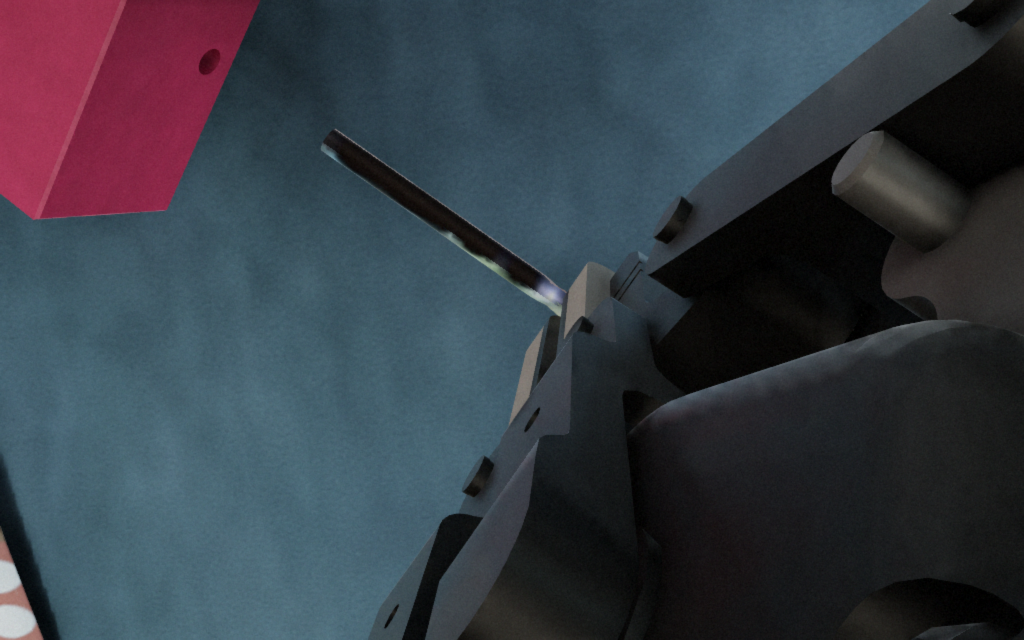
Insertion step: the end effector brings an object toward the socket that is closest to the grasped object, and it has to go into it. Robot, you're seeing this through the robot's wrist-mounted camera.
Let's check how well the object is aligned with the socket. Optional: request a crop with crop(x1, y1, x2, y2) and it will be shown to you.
crop(120, 0, 570, 450)
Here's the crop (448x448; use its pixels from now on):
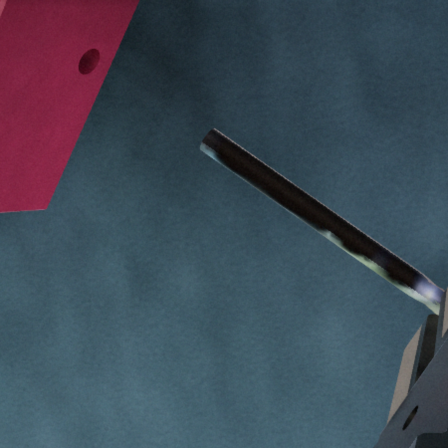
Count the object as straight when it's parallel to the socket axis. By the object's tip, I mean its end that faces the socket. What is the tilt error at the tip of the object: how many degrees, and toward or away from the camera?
11° toward the camera
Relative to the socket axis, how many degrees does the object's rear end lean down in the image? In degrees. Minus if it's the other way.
0
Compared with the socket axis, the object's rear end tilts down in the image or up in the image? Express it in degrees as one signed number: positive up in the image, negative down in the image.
0
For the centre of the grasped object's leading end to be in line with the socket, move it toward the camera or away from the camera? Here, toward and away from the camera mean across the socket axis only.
Away
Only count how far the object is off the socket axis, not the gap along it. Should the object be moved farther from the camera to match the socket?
Yes
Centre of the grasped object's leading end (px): [207, 139]
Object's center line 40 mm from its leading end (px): [415, 284]
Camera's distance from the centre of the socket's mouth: 18.6 cm
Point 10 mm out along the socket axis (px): [133, 92]
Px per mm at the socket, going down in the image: 6.0
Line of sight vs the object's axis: 74 degrees
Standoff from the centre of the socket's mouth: 27.6 mm
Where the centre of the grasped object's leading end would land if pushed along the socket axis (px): [81, 50]
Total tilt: 11 degrees
